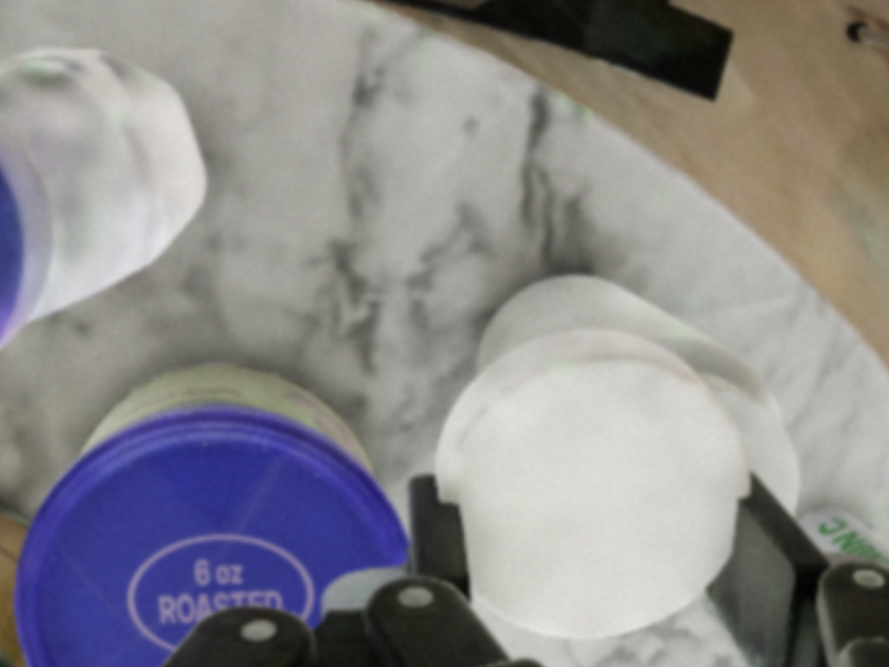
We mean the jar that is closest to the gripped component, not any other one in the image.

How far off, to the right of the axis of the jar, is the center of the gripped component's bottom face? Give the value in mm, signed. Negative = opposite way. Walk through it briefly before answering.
Leading end at (583, 470), jar at (698, 497)
Gap along the axis ≈ 12.8 mm
Pushed straight on, it lands at (564, 445)
Its miss has a component of 138.9 px left
Scale that way ≈ 5.41 px/mm
Offset = 138.9 / 5.41 = 25.7 mm
Answer: -25.7
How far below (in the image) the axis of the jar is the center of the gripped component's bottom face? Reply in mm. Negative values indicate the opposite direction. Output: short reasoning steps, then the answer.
Leading end at (583, 470), jar at (698, 497)
Gap along the axis ≈ 12.8 mm
Pushed straight on, it lands at (564, 445)
Its miss has a component of 55.7 px toward the top of the picture
Scale that way ≈ 5.41 px/mm
Offset = 55.7 / 5.41 = 10.3 mm
Answer: -10.3
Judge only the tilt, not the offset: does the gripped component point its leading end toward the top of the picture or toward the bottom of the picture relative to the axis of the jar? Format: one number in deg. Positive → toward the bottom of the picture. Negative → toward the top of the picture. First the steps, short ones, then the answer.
Leading end at (583, 470)
10 mm back along its center line: (595, 496)
If it were straight, that would be at (600, 492)
The difference has a component of 3.9 px toward the bottom of the picture
At about 6.23 px/mm, that's 3.9 / 6.23 = 0.6 mm
Its back end leans asin(0.6 / 10) = 3° that way, so its leading end points toward the top of the picture
Answer: -3
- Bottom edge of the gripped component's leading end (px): (573, 599)
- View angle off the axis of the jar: 30°
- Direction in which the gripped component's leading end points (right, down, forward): [-0.04, -0.48, 0.87]
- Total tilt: 6°
